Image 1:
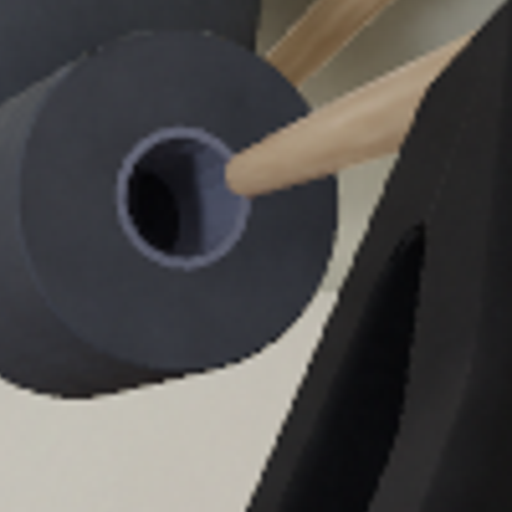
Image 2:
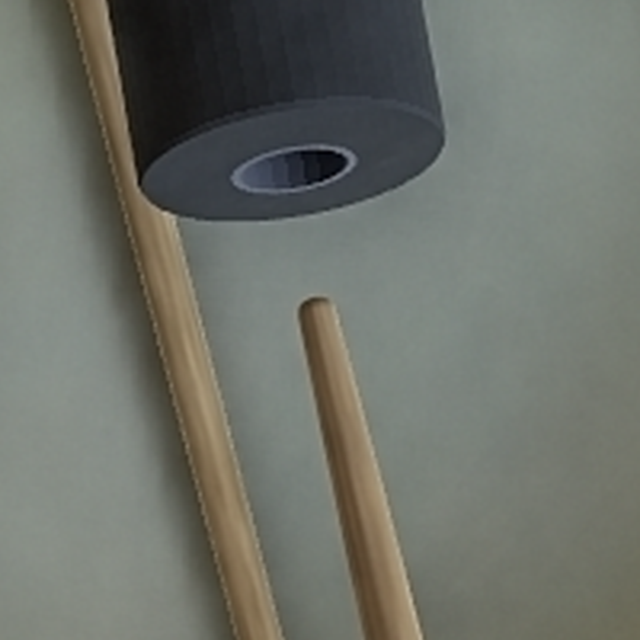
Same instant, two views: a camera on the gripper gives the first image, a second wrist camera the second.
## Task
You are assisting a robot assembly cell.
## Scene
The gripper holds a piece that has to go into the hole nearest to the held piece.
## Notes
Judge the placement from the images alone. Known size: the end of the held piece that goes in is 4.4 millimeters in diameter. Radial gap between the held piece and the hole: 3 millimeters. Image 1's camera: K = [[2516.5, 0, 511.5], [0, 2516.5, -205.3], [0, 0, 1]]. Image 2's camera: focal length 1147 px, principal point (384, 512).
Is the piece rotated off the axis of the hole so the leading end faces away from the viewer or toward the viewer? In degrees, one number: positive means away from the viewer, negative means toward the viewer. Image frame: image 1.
4
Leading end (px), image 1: (241, 176)
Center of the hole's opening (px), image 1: (183, 197)
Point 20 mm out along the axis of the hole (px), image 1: (273, 160)
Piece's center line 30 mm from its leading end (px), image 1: (370, 123)
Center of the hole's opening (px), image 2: (294, 170)
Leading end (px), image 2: (313, 298)
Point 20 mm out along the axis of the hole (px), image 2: (330, 374)
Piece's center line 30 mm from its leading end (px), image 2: (385, 605)
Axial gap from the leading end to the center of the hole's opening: 13 mm
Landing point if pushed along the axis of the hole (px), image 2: (290, 171)
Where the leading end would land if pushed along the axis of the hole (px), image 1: (187, 198)
